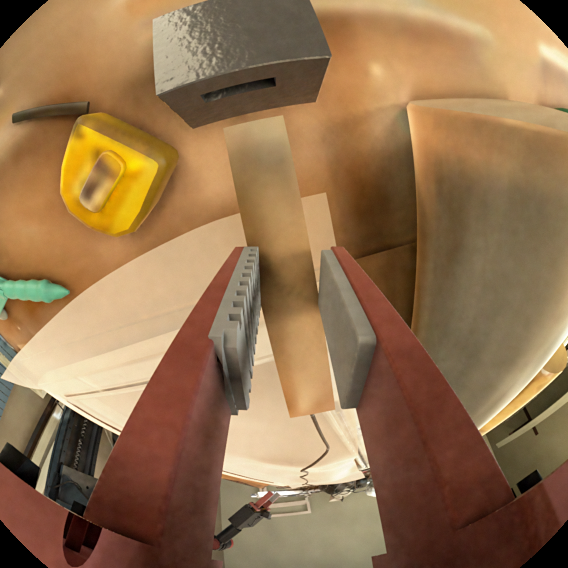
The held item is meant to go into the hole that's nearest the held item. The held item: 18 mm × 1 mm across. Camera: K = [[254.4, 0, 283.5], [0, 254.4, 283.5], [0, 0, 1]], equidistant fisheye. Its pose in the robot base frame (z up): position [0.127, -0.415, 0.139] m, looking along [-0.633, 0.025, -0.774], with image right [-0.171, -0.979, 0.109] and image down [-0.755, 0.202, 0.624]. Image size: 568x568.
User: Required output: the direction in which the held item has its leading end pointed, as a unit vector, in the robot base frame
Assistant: [0.91, -0.01, -0.42]
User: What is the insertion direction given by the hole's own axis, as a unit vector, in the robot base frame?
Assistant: [0.91, 0.00, -0.42]
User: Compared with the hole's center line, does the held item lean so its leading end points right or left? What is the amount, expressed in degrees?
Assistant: 0°
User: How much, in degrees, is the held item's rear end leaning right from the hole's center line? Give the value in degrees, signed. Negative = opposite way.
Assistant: 0
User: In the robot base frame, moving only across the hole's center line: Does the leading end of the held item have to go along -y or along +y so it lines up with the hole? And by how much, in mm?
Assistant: 2.1 mm +y
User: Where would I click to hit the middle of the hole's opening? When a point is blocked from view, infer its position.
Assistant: x=238, y=89
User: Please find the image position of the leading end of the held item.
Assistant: x=252, y=121
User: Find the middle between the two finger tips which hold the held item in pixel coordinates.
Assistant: x=289, y=277
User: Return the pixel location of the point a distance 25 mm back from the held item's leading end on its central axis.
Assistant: x=269, y=199
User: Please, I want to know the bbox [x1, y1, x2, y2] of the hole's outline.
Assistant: [199, 76, 276, 102]
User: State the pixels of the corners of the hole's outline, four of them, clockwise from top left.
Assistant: x=199, y=95, x=275, y=76, x=276, y=86, x=205, y=102
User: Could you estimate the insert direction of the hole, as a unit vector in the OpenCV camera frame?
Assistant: [-0.20, -0.95, -0.25]
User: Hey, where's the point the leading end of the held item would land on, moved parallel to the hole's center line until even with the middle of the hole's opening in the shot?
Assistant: x=245, y=87
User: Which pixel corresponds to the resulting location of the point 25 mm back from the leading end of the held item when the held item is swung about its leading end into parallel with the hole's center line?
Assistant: x=269, y=199
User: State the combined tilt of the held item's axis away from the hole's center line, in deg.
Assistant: 0
